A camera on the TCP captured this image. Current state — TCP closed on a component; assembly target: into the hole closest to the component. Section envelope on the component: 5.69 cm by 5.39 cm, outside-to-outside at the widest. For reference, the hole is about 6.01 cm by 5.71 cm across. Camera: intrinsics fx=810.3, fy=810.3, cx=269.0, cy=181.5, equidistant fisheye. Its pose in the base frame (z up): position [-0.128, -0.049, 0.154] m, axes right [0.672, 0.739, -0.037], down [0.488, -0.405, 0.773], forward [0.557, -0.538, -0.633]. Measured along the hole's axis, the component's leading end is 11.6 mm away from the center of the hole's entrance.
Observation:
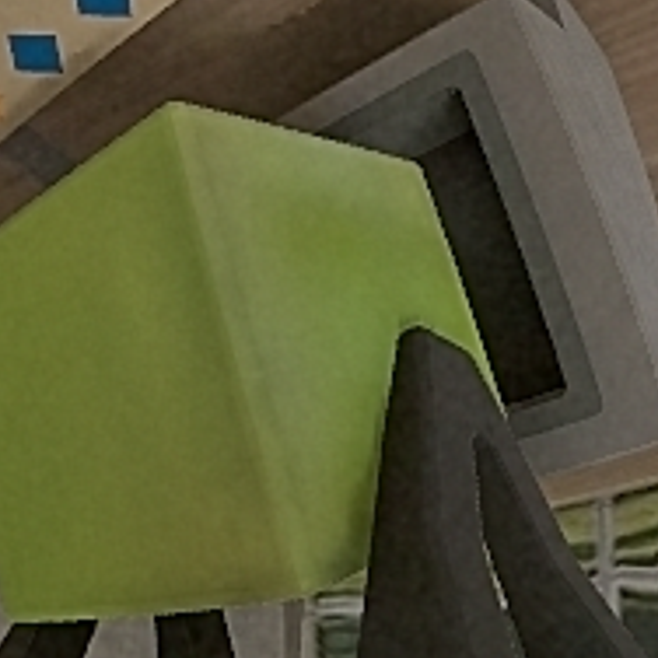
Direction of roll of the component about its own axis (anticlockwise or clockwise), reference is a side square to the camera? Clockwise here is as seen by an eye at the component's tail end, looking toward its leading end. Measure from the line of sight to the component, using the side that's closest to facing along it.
Anticlockwise

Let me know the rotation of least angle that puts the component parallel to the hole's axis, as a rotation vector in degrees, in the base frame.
[0, 2, 0]

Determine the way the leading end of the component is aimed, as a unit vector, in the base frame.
[0.90, 0.00, -0.43]

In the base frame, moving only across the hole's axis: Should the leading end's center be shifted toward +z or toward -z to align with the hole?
-z

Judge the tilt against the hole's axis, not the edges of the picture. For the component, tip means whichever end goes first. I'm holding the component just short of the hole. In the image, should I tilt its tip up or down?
Up

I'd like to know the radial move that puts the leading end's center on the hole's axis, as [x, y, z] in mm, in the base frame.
[-5.6, 5.0, -10.7]
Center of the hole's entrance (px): [370, 293]
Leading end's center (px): [334, 370]
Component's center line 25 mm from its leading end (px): [239, 383]
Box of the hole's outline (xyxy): [215, 81, 569, 475]
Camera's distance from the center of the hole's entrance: 15.0 cm
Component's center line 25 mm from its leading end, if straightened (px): [241, 388]
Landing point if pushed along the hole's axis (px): [368, 363]
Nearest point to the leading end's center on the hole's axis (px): [336, 295]
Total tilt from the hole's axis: 2°
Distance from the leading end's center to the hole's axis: 13 mm
